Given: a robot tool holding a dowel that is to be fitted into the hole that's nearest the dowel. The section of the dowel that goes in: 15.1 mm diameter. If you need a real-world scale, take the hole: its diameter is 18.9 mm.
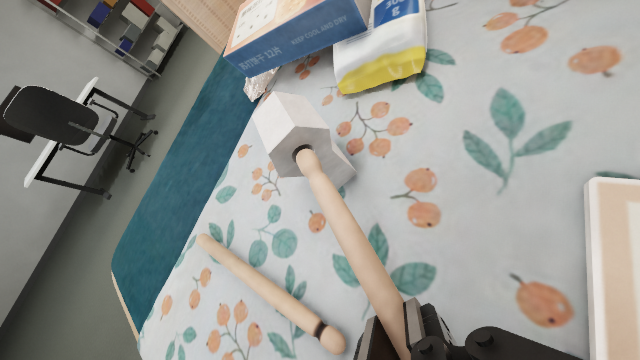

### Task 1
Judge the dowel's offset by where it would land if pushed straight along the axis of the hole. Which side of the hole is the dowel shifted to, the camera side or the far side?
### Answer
The camera side, 8 mm.
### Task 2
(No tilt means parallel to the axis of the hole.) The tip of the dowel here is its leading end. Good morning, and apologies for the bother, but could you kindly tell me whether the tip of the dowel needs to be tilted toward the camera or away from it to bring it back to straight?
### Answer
Away
